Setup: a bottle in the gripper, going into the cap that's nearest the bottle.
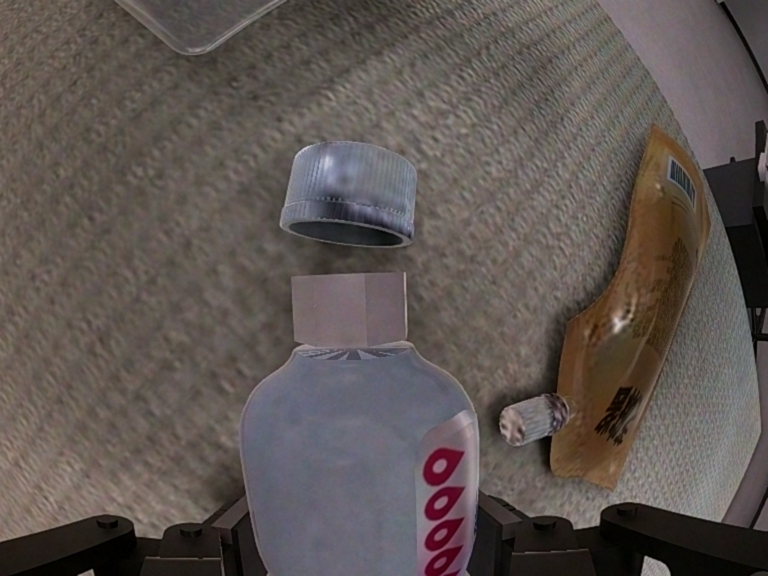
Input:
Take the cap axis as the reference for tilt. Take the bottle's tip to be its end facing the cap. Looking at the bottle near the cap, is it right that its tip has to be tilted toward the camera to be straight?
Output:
No
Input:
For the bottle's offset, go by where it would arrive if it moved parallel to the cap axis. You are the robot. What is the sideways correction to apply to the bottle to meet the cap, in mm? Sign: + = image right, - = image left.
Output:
-2 mm
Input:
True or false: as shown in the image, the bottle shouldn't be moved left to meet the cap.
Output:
False
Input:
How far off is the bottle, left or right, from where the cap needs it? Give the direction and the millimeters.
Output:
2 mm right
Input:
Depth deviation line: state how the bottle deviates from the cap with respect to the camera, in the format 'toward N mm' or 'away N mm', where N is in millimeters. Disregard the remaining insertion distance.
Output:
toward 4 mm
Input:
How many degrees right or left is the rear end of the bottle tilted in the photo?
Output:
9° right.
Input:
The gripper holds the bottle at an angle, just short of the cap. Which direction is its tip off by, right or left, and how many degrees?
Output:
Left, 9 degrees
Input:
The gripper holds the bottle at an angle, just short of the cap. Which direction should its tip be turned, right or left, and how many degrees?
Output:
Right, 9 degrees
